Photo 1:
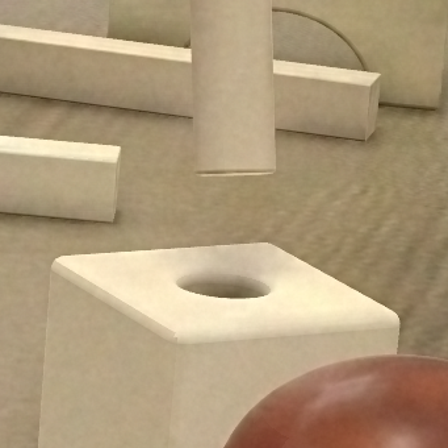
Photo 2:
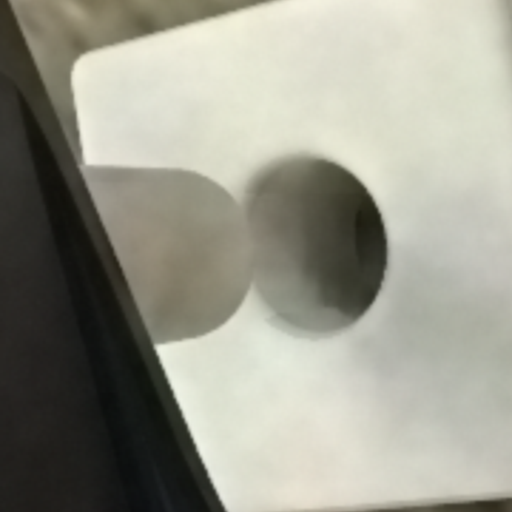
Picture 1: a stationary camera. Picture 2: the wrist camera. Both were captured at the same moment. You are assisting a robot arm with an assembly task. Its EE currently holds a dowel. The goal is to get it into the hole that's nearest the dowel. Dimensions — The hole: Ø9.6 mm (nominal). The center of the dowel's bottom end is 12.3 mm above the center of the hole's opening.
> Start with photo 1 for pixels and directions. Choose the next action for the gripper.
Swing the dowel's rear end 7 deg to the right and 16 deg toward the viewer, pivoting on its leading end. Then guide it straight in.
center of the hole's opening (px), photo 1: [223, 282]
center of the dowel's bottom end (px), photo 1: [235, 174]
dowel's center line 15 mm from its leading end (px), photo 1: [231, 35]
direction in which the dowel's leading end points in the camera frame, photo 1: [0.03, 1.00, 0.04]
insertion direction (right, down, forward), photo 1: [-0.08, 0.95, 0.31]
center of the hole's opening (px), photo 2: [303, 245]
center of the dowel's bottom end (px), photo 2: [176, 253]
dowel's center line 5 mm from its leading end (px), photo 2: [147, 255]
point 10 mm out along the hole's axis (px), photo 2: [205, 250]
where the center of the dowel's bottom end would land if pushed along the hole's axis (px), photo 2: [299, 246]
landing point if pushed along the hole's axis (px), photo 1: [225, 283]
